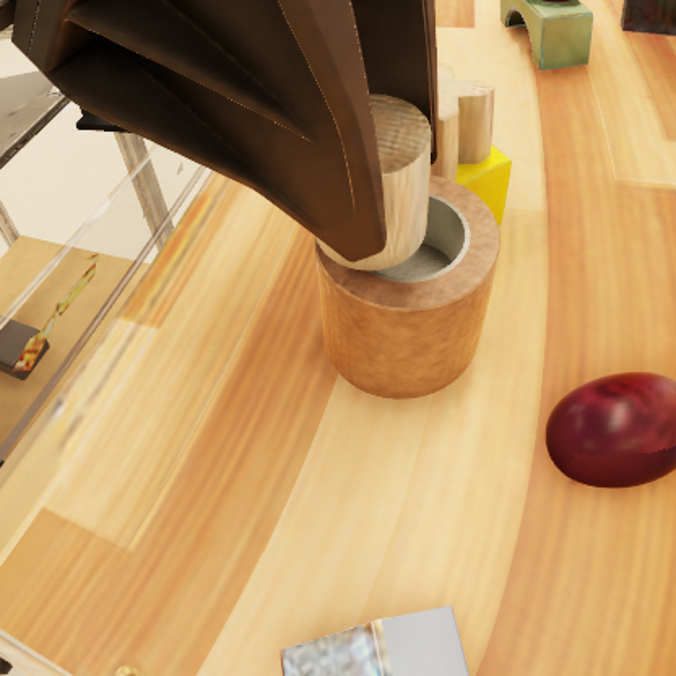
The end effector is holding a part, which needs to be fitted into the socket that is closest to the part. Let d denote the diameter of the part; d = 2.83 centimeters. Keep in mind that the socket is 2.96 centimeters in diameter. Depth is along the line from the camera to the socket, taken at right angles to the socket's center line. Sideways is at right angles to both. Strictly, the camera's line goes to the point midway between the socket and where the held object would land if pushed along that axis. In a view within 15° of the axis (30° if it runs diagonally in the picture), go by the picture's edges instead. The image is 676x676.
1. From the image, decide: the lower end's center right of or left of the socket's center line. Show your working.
Lower end at [370, 226], socket at [407, 232]
Gap along the axis ≈ 3.2 mm
Pushed straight in, it lands at [370, 235]
Its miss has a component of 37.1 px left
Scale that way ≈ 3.88 px/mm
Offset = 37.1 / 3.88 = 9.6 mm
Final answer: Left
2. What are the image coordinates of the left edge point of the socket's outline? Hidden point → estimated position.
[350, 233]
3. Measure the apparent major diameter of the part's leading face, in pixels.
111 px
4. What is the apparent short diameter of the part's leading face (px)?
85 px
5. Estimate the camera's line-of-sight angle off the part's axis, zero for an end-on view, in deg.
42°
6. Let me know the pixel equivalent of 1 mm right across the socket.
3.9
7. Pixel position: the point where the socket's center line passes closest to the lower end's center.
[408, 223]
